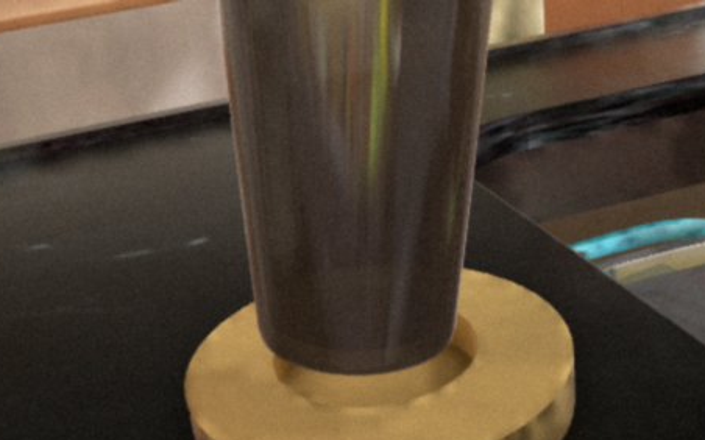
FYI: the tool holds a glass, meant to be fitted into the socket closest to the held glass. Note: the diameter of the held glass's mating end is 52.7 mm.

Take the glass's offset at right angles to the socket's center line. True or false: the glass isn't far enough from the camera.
False
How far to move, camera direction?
4 mm toward the camera.
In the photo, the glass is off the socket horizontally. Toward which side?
The left side
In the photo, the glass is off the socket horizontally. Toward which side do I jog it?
The right side
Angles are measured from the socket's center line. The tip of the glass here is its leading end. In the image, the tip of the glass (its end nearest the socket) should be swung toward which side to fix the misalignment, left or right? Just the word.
right
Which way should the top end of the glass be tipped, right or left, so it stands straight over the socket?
It should be tipped left.
